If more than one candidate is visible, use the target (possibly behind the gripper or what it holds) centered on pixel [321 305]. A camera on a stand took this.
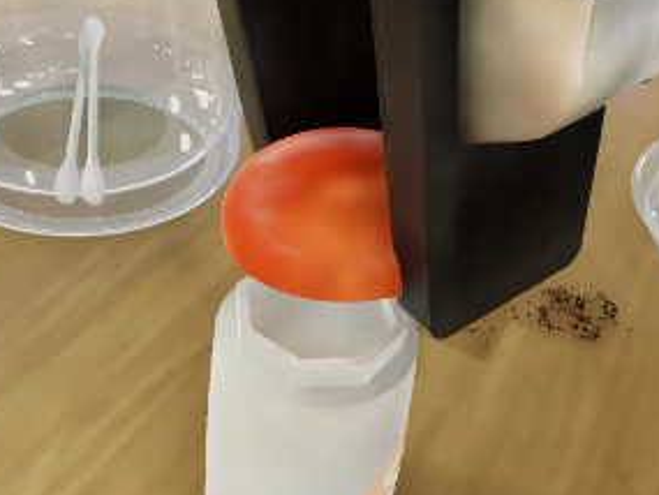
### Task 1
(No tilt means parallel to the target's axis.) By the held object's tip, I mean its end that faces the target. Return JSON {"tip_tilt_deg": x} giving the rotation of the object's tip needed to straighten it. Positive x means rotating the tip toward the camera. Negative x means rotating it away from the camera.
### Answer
{"tip_tilt_deg": -4}
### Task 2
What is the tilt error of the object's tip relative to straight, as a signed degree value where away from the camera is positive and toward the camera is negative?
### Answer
-4°
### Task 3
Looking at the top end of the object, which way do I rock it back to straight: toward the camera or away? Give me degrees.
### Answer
Toward the camera, 4°
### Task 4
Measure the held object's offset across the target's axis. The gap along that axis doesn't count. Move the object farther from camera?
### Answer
No
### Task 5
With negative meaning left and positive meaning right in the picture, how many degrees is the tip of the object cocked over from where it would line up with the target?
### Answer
6°
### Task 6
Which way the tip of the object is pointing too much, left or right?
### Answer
It points too much to the right.
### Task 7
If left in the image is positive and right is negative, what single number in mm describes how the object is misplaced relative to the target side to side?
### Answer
-1.6 mm
